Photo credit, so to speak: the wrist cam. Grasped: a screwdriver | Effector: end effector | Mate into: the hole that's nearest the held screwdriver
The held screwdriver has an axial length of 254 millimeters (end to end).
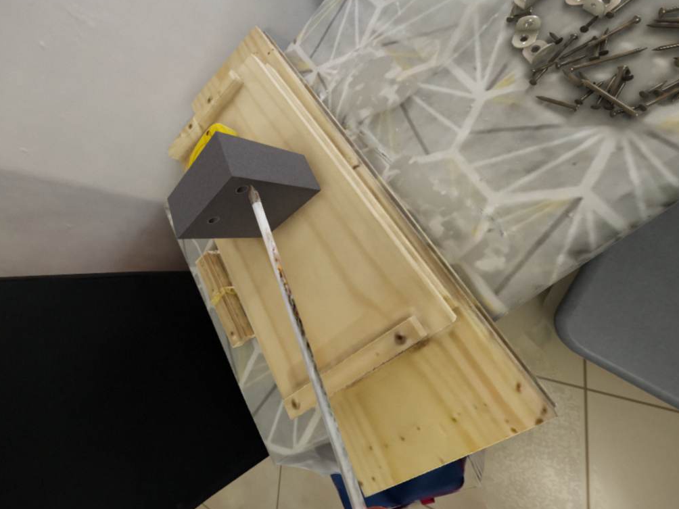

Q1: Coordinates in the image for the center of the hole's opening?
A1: (242, 189)
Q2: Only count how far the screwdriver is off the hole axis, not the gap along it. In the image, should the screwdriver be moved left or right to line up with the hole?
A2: Left
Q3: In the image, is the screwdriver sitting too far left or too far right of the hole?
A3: Right
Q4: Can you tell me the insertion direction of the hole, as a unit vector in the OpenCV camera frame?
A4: [-0.37, -0.84, 0.40]
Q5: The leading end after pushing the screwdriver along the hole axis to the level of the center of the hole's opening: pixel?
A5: (247, 179)
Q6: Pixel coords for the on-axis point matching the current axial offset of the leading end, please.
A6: (244, 195)
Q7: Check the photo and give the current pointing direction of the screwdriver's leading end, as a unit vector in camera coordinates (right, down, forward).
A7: [-0.36, -0.80, 0.47]
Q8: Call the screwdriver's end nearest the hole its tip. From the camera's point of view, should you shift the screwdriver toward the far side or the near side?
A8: The far side
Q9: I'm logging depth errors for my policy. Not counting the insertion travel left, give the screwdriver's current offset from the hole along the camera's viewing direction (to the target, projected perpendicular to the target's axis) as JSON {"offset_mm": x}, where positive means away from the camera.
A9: {"offset_mm": -8.4}
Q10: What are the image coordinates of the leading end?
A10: (250, 185)
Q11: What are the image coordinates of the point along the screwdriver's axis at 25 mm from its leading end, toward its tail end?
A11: (263, 222)
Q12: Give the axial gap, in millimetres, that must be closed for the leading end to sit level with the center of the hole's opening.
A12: 4.7 mm
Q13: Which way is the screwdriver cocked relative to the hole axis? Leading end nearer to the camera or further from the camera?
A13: Further
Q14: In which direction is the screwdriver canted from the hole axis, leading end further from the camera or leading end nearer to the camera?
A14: Further
